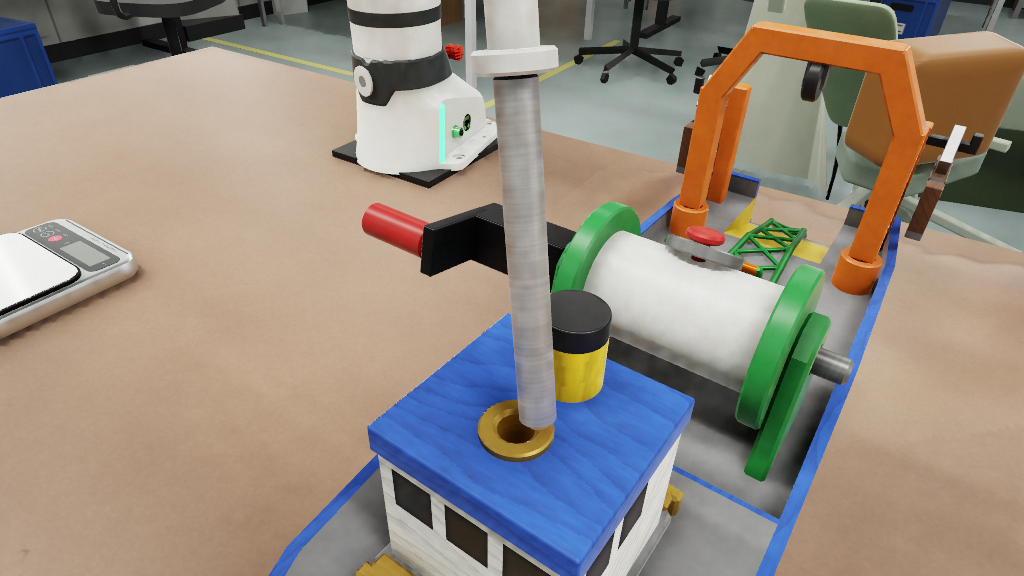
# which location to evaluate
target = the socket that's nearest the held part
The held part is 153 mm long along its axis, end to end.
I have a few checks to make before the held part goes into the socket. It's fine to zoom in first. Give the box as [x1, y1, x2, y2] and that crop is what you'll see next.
[470, 330, 650, 510]
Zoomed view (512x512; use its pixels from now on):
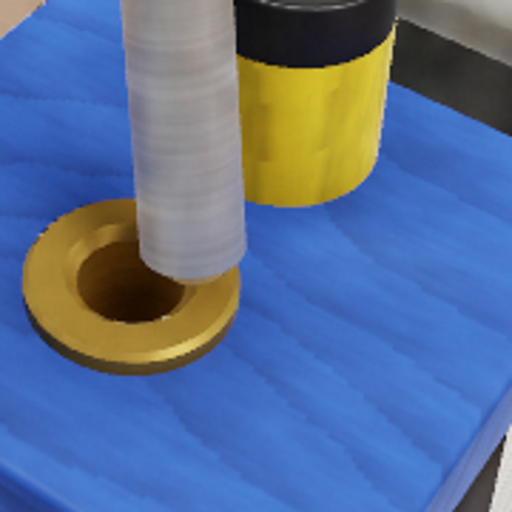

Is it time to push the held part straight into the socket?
Not yet. Swing the held part's rear end 6 deg right and 13 deg toward the camera, pivoting on its leading end. Move the held part 0.0048 m left and 0.0022 m away from the camera. Then push it straight in.
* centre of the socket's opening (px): (131, 272)
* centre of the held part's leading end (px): (194, 268)
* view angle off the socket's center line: 43 deg
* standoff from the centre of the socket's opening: 0.0032 m
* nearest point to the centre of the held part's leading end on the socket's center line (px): (132, 243)
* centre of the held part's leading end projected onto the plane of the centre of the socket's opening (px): (192, 297)
